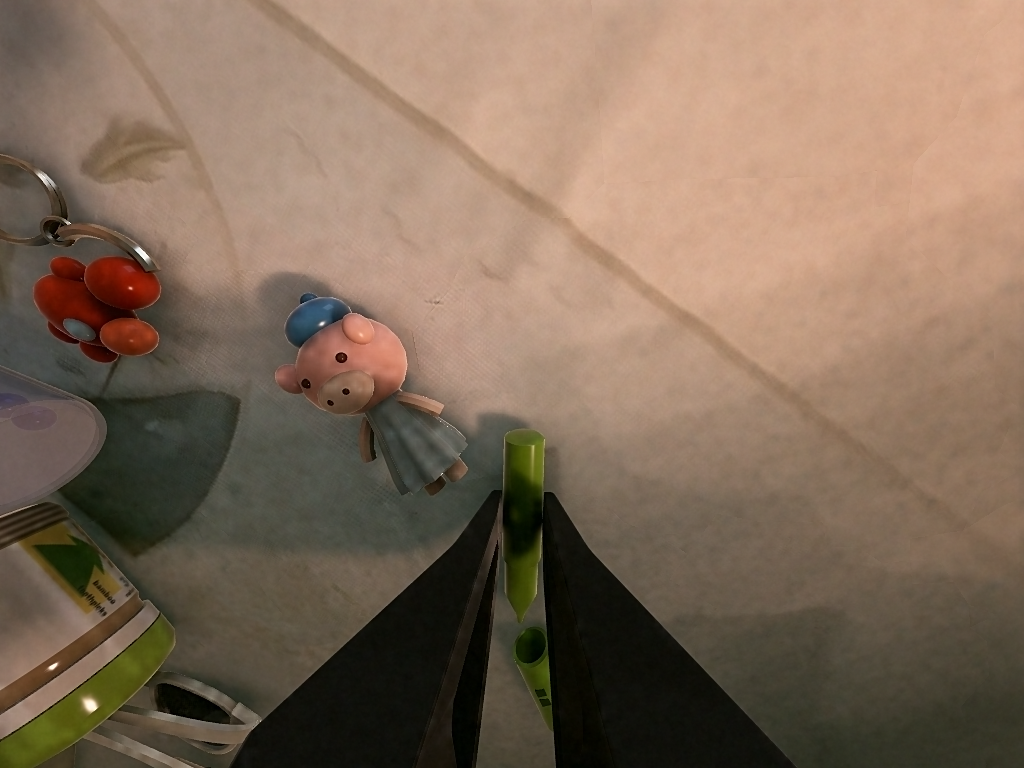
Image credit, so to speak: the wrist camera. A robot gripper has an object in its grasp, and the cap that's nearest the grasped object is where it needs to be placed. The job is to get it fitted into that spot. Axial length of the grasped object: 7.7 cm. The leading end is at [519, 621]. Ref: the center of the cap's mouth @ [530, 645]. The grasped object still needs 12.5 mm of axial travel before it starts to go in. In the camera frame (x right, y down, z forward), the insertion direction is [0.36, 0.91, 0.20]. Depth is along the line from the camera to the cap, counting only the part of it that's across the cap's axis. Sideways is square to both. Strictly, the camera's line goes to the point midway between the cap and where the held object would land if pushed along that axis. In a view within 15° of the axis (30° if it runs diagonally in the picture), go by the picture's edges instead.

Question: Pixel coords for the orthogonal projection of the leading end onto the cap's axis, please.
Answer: [519, 621]
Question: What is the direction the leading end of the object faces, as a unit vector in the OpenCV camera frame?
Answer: [-0.01, 0.97, 0.24]
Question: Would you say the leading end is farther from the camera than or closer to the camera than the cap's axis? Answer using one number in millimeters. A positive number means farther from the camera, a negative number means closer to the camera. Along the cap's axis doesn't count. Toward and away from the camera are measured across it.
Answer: -0.2
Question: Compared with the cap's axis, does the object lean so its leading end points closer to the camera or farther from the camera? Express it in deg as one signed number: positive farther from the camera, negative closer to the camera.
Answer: 9.6
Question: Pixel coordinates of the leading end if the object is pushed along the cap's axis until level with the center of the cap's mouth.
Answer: [531, 645]
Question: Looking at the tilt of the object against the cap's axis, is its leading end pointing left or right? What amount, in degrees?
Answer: 19.5° left
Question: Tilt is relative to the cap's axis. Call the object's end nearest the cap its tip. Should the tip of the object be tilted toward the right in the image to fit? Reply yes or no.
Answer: yes
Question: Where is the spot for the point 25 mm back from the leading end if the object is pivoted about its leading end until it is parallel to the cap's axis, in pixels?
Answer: [496, 569]
